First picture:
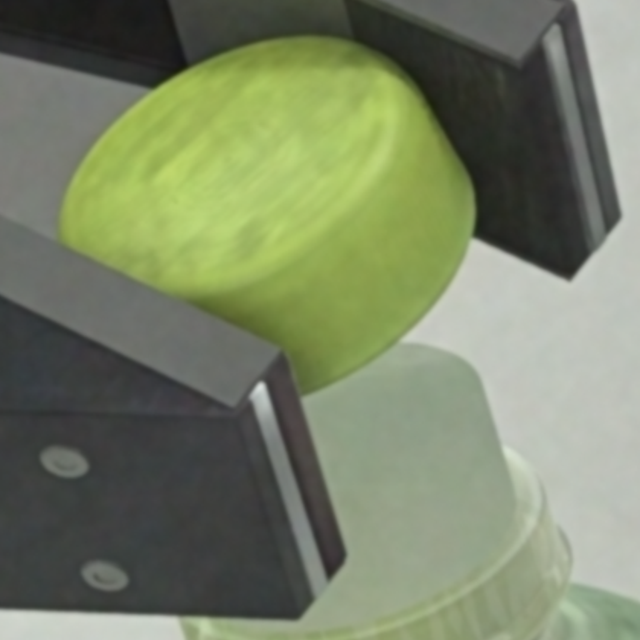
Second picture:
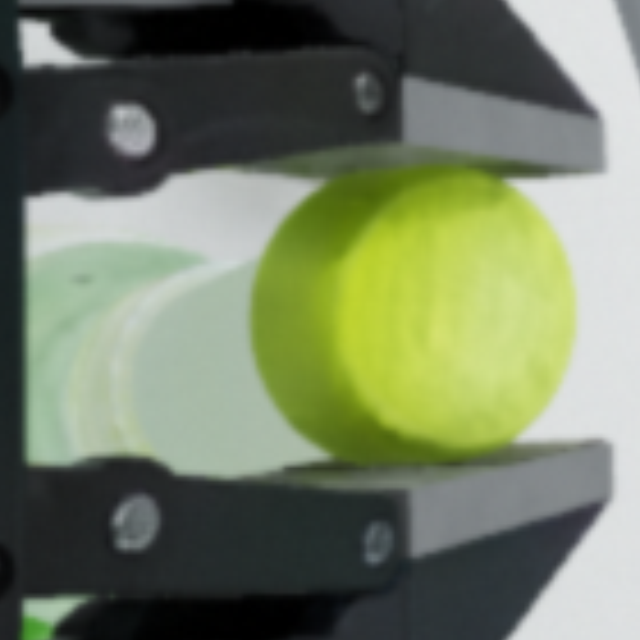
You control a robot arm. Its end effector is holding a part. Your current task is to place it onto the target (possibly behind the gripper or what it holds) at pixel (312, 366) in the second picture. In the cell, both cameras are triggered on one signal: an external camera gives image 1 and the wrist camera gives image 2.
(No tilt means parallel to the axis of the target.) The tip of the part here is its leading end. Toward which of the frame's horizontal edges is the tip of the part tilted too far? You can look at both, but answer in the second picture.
Toward the top edge
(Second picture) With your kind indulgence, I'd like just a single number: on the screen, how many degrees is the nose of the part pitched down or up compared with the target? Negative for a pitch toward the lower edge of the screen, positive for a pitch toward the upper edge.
+13°
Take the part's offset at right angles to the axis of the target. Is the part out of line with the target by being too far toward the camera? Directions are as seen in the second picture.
No
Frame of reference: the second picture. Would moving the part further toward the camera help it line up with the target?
Yes
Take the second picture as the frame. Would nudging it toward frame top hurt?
Yes
